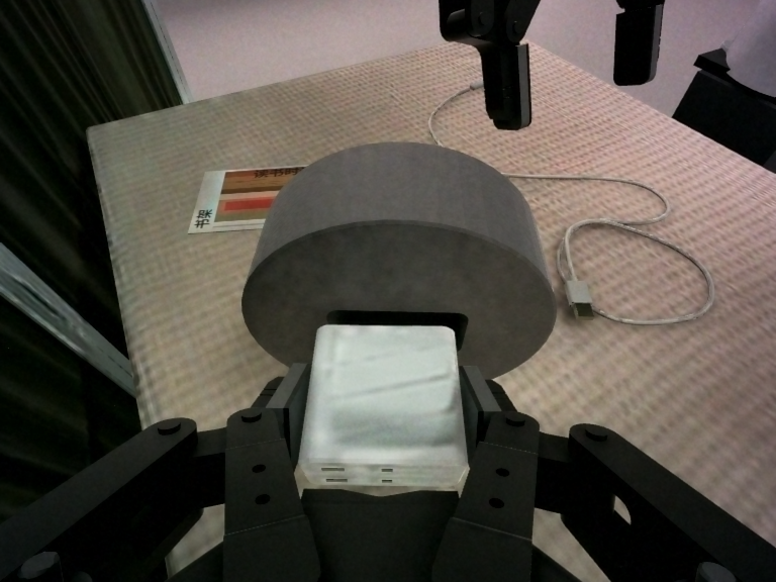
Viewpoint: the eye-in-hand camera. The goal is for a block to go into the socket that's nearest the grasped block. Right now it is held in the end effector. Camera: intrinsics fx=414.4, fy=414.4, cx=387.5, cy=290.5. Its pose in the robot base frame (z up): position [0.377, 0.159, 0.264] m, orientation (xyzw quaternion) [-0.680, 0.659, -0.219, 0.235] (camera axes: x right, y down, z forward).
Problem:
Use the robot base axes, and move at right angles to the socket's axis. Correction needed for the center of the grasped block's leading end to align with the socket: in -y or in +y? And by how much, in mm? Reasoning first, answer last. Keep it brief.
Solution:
Move right ≈ 4.5 mm, along [0.00, -1.00, -0.02]
Move away from the camera ≈ 7.5 mm, along [0.00, 0.02, -1.00]
y: 4.5 × -1.0 + 7.5 × 0.02 = -4.4 mm
Final answer: 4.4 mm -y
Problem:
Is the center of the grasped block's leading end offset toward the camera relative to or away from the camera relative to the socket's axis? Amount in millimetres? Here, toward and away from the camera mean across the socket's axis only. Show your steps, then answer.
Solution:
Leading end at [385, 343], socket at [396, 333]
Gap along the axis ≈ 9.3 mm
Pushed straight in, it lands at [386, 323]
Its miss has a component of 9.7 px toward the camera
Scale that way ≈ 1.29 px/mm
Offset = 9.7 / 1.29 = 7.5 mm
Final answer: 7.5 mm toward
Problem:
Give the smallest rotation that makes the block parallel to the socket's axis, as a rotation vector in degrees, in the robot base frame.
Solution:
[0, -1, -1]
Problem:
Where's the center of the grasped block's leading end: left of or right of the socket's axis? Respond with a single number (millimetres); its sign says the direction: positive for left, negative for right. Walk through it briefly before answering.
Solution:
Leading end at [385, 343], socket at [396, 333]
Gap along the axis ≈ 9.3 mm
Pushed straight in, it lands at [386, 323]
Its miss has a component of 10.7 px left
Scale that way ≈ 2.4 px/mm
Offset = 10.7 / 2.4 = 4.5 mm
Final answer: +4.5
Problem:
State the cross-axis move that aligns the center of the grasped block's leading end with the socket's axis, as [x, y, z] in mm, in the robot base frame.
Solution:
[0.0, -4.3, -7.6]
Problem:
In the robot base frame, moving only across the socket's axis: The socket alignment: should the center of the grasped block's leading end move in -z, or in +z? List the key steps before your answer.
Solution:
Move right ≈ 4.5 mm, along [0.00, -1.00, -0.02]
Move away from the camera ≈ 7.5 mm, along [0.00, 0.02, -1.00]
z: 4.5 × -0.02 + 7.5 × -1.0 = -7.6 mm
Final answer: -z
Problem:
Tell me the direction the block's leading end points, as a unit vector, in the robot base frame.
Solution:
[1.00, 0.02, -0.02]
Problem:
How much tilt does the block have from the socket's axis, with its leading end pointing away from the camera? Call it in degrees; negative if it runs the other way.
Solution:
+1
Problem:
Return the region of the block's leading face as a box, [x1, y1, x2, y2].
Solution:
[315, 322, 455, 361]
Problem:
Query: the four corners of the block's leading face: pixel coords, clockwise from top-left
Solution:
[315, 322], [455, 324], [447, 361], [324, 359]
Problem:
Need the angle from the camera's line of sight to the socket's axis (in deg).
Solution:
58
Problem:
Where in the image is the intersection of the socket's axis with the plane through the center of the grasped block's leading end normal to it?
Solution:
[396, 352]
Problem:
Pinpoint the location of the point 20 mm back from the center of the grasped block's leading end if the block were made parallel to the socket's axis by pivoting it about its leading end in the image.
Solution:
[383, 390]
